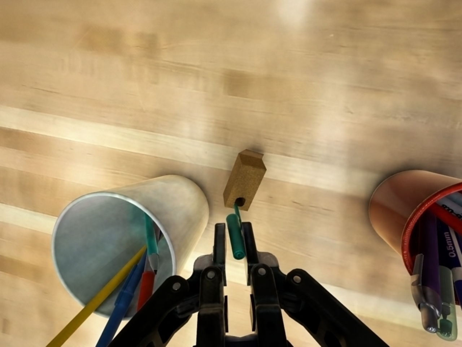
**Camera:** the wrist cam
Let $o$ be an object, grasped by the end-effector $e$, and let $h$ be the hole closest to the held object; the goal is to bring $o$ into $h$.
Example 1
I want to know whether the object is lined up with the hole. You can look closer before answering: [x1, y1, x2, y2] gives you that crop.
[180, 160, 280, 260]
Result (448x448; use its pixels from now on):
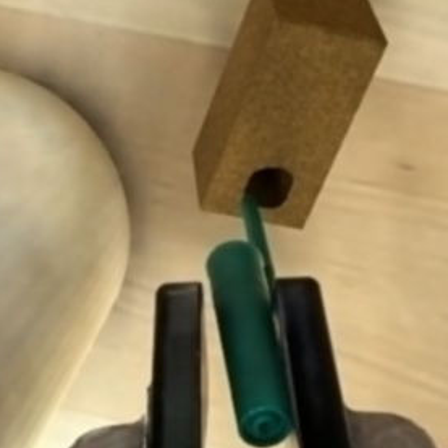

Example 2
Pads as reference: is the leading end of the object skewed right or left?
left

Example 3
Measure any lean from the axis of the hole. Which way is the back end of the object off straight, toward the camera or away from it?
Toward the camera, by 6.8°.

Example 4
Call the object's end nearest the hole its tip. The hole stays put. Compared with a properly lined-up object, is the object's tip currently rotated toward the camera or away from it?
The tip is rotated 6.8° away from the camera.

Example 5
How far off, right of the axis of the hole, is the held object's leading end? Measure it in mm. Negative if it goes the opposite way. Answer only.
-4.5

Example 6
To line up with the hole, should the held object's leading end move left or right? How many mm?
4.5 mm right

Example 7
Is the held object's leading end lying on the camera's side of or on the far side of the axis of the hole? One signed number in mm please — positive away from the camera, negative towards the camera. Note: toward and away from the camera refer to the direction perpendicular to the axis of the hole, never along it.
0.1

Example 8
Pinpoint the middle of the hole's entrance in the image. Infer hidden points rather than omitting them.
[268, 187]

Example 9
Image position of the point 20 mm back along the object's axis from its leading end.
[259, 260]

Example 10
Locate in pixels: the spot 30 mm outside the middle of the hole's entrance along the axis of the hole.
[293, 297]

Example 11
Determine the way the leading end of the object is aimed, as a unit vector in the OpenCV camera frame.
[-0.09, -0.41, 0.91]

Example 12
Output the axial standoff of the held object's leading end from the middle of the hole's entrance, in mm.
2.0

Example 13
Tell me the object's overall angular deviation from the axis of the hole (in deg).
6.8
